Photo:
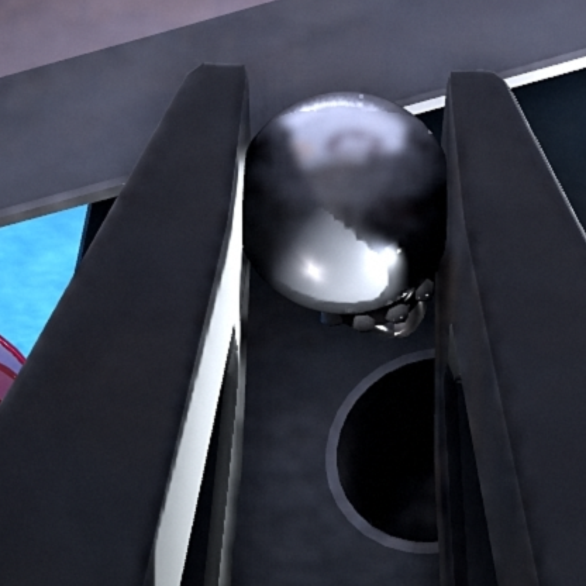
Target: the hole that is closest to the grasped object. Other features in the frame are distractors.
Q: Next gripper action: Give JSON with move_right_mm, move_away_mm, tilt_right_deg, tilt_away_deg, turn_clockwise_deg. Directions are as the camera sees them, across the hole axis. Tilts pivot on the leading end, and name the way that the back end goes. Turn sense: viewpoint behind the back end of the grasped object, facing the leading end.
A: {"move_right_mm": -0.2, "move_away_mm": -2.8, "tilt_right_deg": 1, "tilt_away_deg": -1, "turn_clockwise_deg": 0}
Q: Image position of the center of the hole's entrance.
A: [434, 446]
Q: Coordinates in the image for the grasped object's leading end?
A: [397, 333]
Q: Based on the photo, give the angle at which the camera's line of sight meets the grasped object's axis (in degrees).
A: 32°
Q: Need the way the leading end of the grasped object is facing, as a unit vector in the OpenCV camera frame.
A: [0.14, 0.60, 0.78]
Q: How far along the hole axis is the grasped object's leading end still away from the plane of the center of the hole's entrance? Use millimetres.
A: 12.1 mm
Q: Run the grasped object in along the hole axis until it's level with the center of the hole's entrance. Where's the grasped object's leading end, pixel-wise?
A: [426, 413]
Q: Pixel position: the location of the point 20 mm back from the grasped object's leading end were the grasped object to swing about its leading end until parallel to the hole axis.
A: [338, 167]
